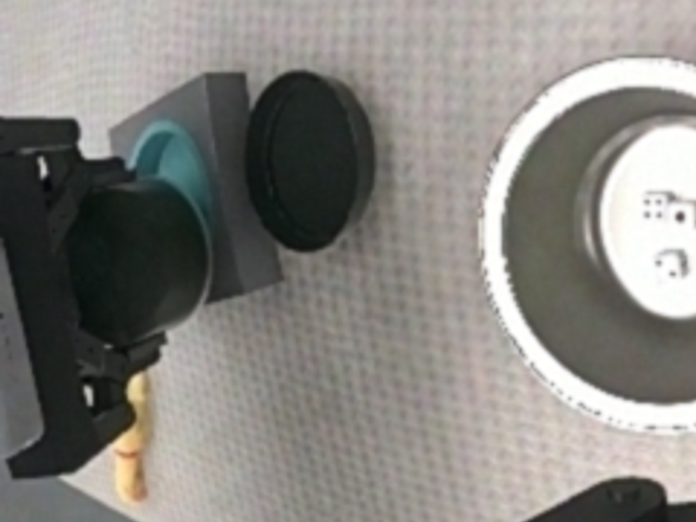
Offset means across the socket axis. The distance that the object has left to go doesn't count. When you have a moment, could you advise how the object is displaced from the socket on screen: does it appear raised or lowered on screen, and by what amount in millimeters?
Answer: Lowered, 20.8 mm
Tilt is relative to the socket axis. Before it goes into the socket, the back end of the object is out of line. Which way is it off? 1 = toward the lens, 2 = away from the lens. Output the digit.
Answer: 1
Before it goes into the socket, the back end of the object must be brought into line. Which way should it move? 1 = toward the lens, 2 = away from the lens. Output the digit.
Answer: 2
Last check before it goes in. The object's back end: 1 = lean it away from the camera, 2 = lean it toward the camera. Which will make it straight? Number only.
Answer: 1
